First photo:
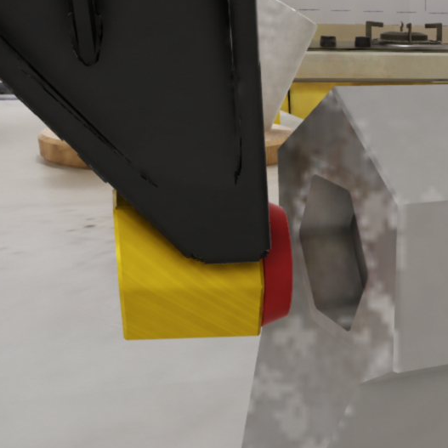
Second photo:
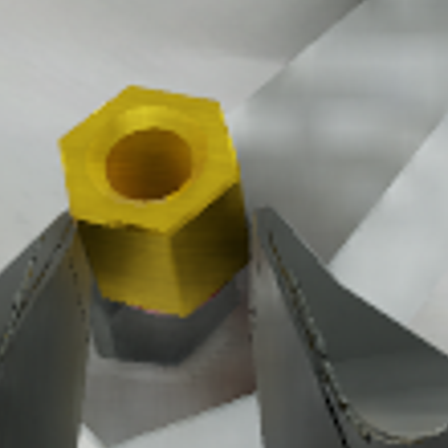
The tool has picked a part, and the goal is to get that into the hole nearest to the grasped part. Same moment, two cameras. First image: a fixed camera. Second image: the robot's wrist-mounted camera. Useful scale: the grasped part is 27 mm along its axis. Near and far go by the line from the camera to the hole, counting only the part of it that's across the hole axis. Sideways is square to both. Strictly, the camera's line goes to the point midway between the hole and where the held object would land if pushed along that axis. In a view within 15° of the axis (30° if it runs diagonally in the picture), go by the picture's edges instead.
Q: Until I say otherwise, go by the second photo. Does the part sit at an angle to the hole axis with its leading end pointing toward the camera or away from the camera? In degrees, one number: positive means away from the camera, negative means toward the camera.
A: +11
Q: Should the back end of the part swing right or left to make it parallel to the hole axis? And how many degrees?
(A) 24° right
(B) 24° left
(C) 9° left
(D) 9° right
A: C
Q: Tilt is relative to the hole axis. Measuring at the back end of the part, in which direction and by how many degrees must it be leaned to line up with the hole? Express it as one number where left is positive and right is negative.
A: +9°
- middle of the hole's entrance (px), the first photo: (331, 253)
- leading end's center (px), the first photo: (284, 262)
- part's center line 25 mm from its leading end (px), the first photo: (131, 263)
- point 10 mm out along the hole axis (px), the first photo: (276, 258)
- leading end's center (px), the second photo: (171, 261)
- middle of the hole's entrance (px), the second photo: (160, 295)
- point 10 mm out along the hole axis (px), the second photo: (136, 259)
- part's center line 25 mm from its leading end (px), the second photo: (148, 163)
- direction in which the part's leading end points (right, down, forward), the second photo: [0.09, 0.55, 0.83]
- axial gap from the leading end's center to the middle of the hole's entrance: 6.8 mm
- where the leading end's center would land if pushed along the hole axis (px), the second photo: (187, 286)
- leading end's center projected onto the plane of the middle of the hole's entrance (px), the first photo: (321, 258)
